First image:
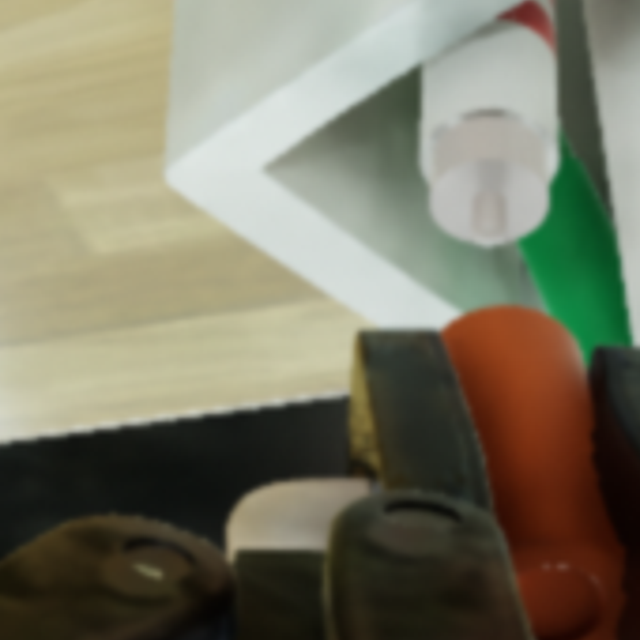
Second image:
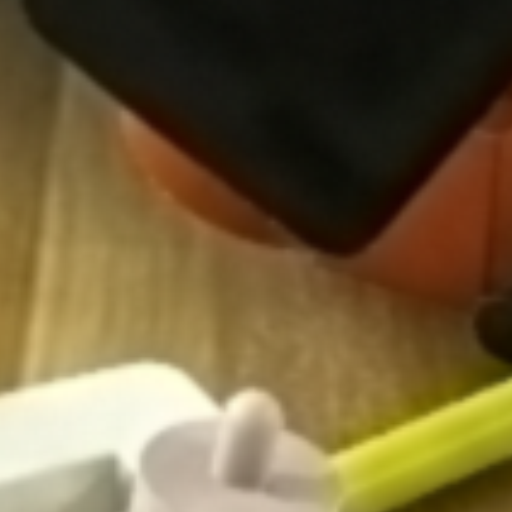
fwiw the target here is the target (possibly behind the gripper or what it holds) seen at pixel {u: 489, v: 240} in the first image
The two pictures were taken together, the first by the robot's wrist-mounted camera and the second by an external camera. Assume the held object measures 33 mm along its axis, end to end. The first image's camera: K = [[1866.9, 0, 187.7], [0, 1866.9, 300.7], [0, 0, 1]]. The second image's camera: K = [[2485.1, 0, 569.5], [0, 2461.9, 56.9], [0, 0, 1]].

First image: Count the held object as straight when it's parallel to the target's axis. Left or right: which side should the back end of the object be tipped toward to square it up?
Left
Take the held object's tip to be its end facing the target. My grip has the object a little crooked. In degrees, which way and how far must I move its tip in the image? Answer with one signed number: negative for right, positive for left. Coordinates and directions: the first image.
-5°
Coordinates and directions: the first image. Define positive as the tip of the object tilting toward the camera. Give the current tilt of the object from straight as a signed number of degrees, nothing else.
-21
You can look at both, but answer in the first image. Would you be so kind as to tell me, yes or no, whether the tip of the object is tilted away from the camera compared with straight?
Yes
